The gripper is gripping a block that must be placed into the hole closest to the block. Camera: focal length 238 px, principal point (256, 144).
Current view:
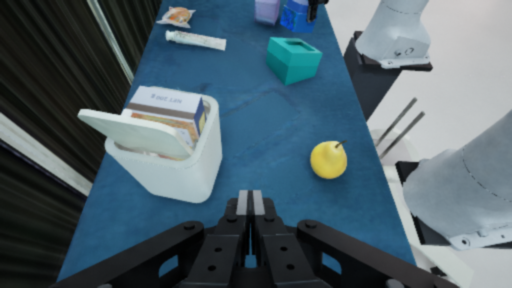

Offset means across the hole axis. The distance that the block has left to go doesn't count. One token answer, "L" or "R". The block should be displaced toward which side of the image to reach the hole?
R
